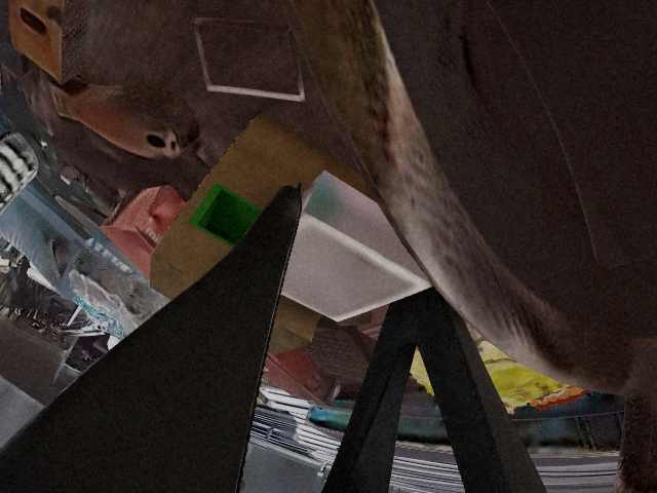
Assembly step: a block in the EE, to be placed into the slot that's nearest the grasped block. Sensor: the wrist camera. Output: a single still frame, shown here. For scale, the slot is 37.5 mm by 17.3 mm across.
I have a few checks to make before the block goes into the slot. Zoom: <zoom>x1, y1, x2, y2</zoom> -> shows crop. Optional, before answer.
<zoom>110, 100, 430, 420</zoom>
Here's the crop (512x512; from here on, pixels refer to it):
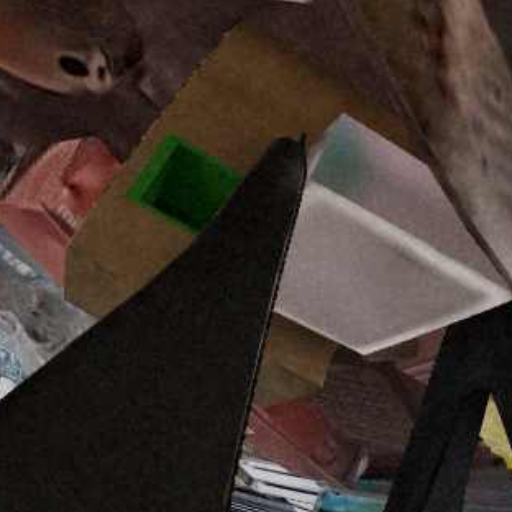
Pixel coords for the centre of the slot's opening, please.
[233, 214]
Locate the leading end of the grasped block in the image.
[301, 293]
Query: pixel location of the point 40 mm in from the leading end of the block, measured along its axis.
[418, 217]
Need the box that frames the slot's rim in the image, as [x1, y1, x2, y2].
[143, 147, 318, 276]
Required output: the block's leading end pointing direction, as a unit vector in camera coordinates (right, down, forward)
[-0.49, 0.36, 0.79]
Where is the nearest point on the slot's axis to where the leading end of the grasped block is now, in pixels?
[242, 202]
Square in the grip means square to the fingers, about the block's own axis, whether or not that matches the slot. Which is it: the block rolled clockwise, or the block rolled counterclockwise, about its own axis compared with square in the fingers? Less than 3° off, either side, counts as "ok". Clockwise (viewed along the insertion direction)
clockwise
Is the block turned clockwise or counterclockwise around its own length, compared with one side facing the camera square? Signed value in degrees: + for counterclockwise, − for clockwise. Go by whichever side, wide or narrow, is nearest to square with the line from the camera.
30
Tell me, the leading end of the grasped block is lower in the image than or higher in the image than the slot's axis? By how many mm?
lower, 17.4 mm
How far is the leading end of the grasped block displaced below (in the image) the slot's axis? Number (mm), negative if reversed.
17.4
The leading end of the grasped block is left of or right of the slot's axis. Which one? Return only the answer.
right
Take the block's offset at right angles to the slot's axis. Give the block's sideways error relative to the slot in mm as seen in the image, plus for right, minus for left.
+14.3 mm
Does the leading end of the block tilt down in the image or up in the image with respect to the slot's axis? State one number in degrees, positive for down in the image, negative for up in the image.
-2
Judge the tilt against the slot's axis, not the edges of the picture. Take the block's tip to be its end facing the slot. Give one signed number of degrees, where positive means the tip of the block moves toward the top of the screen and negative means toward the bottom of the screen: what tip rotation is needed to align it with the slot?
-2
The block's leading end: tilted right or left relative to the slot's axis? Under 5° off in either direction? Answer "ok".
ok
